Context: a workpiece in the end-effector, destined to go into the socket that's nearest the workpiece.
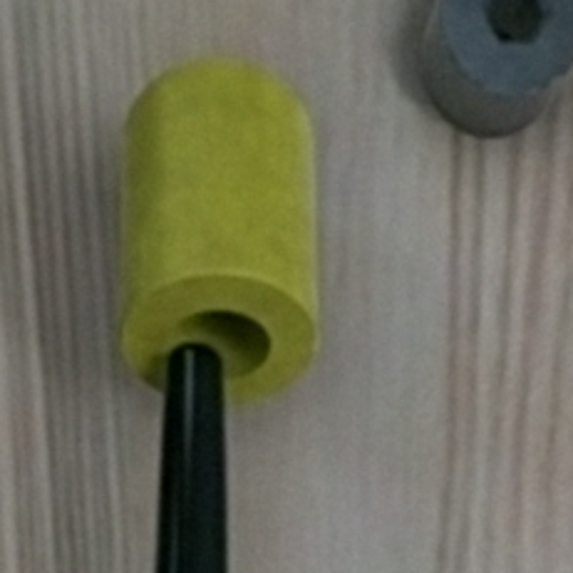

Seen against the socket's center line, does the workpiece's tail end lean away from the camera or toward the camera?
Away
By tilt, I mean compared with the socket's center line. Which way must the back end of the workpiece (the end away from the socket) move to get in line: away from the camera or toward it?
Toward it
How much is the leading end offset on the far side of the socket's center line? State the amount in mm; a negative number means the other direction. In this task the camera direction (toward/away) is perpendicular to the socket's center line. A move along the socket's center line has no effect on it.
-0.1
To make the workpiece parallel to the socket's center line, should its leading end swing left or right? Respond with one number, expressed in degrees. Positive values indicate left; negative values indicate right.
1
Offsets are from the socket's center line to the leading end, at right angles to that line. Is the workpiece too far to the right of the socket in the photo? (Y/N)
N
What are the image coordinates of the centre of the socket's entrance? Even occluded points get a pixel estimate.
(218, 347)
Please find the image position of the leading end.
(195, 348)
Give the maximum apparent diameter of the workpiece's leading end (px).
56 px
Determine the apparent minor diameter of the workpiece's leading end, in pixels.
26 px
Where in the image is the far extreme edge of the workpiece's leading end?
(195, 361)
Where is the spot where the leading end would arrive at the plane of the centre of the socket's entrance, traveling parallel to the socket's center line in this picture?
(195, 346)
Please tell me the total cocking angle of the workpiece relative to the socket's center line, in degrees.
12°
